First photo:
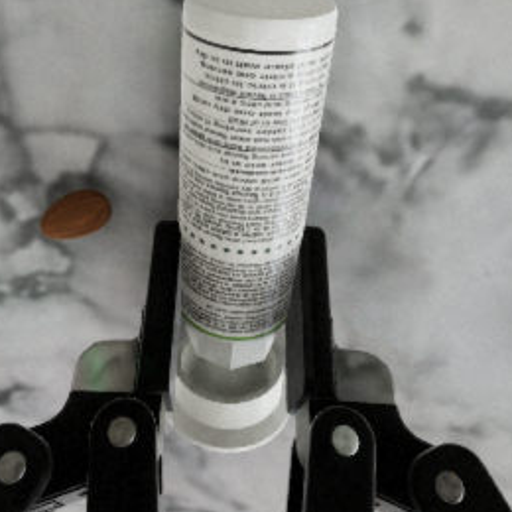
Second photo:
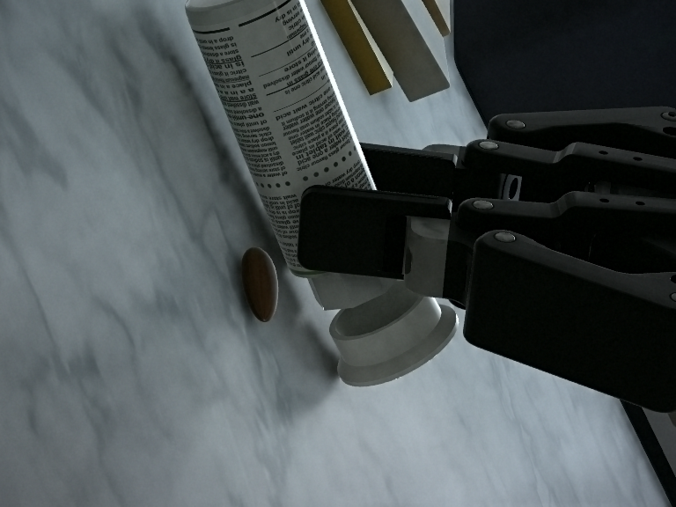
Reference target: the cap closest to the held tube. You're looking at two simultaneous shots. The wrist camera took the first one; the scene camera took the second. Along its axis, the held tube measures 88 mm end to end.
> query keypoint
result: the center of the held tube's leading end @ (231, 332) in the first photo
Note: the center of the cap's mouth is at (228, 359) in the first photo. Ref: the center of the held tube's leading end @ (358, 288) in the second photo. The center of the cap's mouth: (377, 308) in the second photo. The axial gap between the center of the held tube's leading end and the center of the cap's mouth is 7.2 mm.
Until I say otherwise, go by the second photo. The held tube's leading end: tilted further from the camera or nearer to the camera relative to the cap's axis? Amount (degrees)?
0°
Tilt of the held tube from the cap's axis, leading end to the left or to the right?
left
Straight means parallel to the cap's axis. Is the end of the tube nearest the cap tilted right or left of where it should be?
left
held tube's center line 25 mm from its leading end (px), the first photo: (237, 258)
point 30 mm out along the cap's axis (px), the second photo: (327, 214)
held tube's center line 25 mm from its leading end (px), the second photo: (325, 205)
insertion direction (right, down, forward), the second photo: [0.44, 0.82, 0.37]
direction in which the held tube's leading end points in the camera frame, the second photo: [0.34, 0.86, 0.37]
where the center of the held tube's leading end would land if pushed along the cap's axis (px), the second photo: (370, 310)
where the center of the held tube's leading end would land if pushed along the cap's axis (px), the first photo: (230, 353)
